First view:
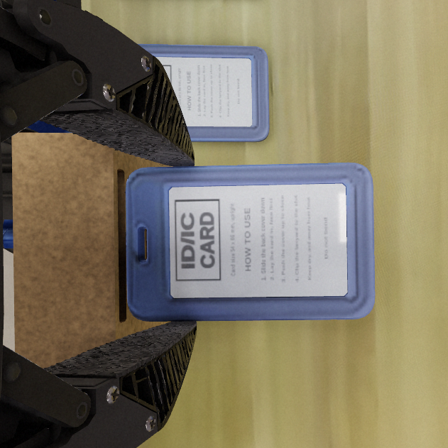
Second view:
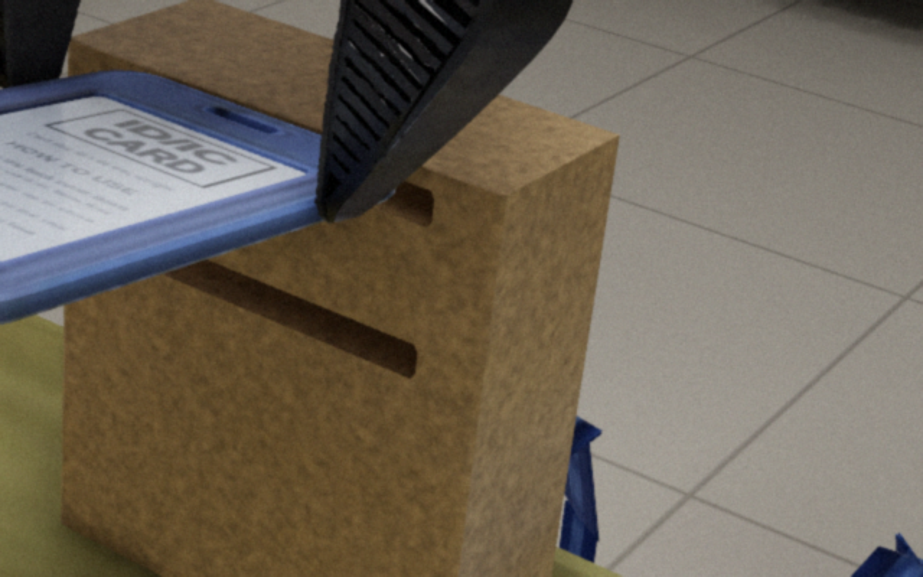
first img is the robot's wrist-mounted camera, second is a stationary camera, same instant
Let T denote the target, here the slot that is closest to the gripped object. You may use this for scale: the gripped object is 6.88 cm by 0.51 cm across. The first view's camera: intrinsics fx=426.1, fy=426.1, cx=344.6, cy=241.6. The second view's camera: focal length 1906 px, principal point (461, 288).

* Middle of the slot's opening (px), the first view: (122, 245)

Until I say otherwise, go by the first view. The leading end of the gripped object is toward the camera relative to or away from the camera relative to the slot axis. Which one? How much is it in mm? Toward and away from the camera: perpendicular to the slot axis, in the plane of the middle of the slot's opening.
Toward, 7.4 mm
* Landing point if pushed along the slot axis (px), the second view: (284, 119)
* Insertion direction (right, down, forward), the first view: [-1.00, 0.01, -0.08]
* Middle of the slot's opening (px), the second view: (280, 154)
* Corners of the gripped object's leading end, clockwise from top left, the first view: (123, 176), (129, 178), (132, 310), (125, 312)
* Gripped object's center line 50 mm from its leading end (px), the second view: (83, 171)
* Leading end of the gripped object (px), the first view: (127, 244)
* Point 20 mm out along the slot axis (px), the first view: (166, 245)
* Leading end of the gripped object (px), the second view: (266, 126)
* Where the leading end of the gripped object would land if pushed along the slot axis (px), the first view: (114, 244)
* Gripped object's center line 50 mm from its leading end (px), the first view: (238, 242)
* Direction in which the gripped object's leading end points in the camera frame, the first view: [-1.00, 0.02, 0.04]
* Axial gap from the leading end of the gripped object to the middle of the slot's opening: 5.7 mm
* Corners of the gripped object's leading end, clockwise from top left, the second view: (146, 69), (399, 161), (394, 188), (143, 94)

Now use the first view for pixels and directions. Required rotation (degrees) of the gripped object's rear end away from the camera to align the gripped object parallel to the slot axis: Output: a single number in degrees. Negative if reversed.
7

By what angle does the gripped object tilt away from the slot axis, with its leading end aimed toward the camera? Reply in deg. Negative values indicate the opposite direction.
-7
